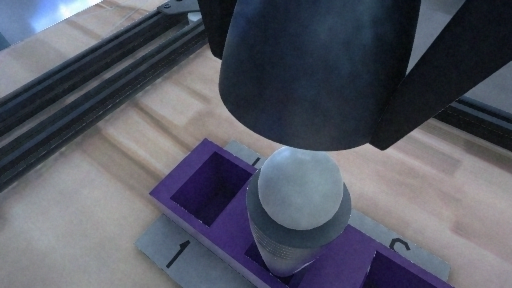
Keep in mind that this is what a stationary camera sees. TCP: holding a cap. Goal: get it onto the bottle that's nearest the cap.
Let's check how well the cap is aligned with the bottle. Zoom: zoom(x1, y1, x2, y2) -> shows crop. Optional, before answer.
zoom(160, 0, 430, 270)
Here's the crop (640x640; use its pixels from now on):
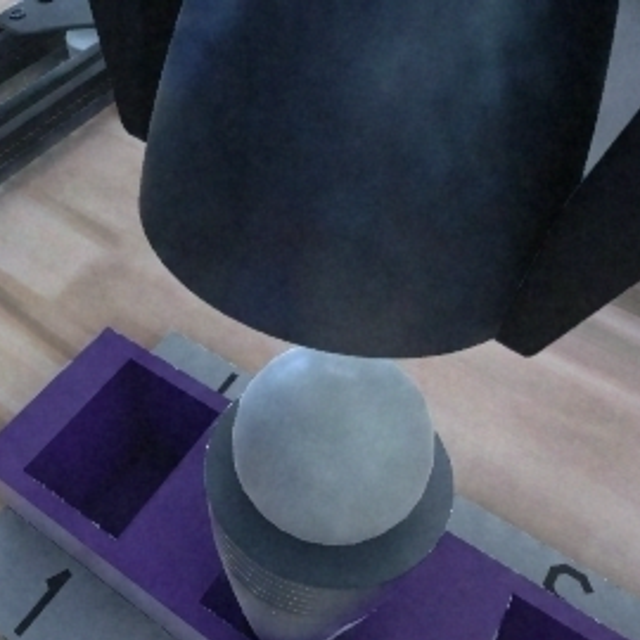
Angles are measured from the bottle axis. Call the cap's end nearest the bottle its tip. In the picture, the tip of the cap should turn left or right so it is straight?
right
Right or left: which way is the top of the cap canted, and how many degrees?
Right, 6 degrees
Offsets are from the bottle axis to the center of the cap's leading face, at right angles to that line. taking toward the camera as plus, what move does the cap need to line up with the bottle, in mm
+1 mm
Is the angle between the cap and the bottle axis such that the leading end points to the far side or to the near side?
near side
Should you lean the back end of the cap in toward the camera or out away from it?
toward
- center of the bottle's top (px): (341, 386)
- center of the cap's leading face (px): (340, 212)
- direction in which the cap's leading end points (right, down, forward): [-0.11, 0.69, 0.71]
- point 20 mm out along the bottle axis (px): (359, 301)
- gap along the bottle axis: 33 mm
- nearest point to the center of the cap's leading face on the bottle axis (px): (375, 225)
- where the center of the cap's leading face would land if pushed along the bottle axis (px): (316, 375)
